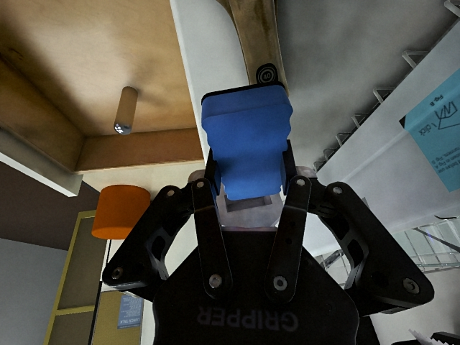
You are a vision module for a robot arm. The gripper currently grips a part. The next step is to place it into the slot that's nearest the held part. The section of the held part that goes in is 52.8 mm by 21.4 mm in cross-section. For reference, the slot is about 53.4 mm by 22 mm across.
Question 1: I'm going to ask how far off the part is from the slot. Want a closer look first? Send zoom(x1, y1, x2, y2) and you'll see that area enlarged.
zoom(200, 70, 360, 230)
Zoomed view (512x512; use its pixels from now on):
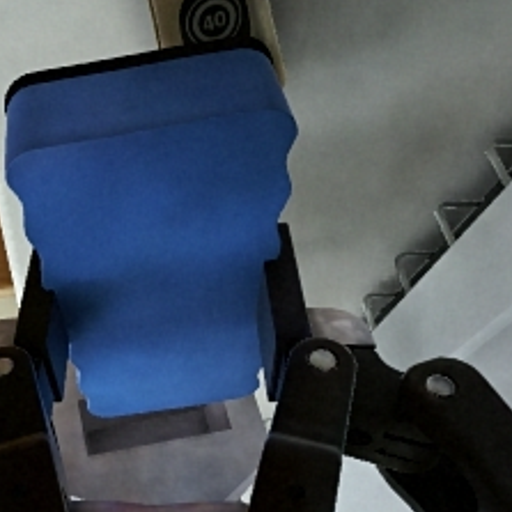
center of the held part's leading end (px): [170, 378]
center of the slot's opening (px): [153, 414]
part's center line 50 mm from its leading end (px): [160, 282]
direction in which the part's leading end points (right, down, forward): [0.15, 0.55, 0.82]
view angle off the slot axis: 21°
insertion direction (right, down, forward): [0.02, 0.48, 0.88]
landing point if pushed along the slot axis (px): [162, 418]
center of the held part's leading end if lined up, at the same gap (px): [159, 374]

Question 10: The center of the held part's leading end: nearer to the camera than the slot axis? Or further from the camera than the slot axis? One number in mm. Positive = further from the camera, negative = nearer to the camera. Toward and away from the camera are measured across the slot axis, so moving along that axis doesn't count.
-1

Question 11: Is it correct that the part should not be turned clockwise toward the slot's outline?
Yes

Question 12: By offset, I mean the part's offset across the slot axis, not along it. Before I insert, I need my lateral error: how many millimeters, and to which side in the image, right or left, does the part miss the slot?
4 mm, right

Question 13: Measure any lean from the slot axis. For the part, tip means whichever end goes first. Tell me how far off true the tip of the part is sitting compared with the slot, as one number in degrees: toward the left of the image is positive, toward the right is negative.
-8°

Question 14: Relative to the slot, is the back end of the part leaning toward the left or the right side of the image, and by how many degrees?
Toward the left side, 8 degrees

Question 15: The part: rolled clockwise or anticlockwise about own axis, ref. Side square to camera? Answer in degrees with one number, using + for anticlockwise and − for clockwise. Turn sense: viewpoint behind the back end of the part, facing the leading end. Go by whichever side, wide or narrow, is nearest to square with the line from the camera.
+4

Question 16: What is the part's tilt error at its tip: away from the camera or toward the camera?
The tip is off by 3° toward the camera.

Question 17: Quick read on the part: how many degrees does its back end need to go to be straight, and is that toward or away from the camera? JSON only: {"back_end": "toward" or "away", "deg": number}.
{"back_end": "toward", "deg": 3}
